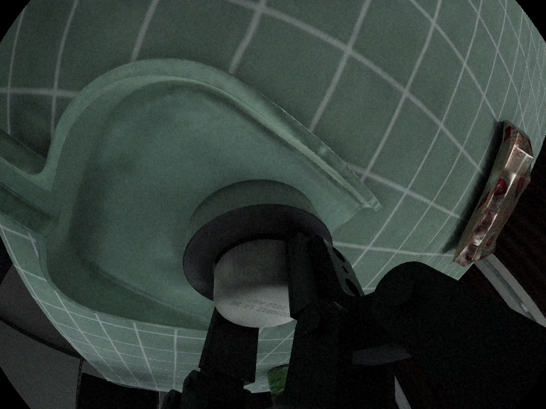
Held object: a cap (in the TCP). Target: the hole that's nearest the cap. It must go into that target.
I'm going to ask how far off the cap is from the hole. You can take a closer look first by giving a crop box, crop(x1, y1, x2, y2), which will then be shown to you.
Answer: crop(170, 160, 370, 360)
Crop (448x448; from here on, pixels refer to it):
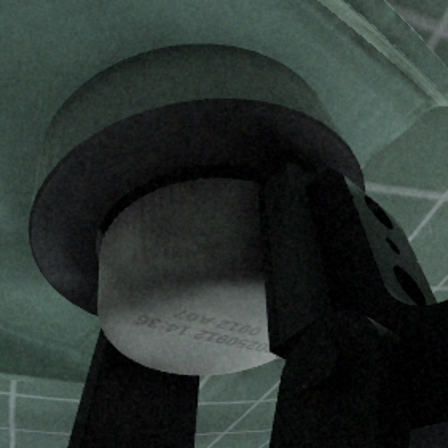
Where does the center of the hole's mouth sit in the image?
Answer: (204, 245)
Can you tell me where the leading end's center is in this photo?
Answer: (207, 258)
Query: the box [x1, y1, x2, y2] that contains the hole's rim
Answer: [95, 164, 307, 303]
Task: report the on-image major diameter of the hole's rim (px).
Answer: 213 px
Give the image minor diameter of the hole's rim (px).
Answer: 135 px
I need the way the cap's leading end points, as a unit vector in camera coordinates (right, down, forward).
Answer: [-0.14, -0.51, 0.85]
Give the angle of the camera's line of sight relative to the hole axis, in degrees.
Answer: 51°
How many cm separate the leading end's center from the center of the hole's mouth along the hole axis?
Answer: 0.4 cm
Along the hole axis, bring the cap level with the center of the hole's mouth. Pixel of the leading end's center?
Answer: (204, 243)
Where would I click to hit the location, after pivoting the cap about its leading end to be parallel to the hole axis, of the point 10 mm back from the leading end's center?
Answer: (217, 299)
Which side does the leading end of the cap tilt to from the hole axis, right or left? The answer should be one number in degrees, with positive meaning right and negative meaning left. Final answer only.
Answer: 3
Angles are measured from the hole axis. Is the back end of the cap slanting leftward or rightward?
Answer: It slants leftward.
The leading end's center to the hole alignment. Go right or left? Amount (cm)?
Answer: 0.0 cm
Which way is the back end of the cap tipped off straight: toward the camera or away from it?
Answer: The back end is tipped toward the camera.
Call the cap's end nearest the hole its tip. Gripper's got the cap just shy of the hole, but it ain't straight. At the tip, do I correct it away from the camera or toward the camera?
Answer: Toward
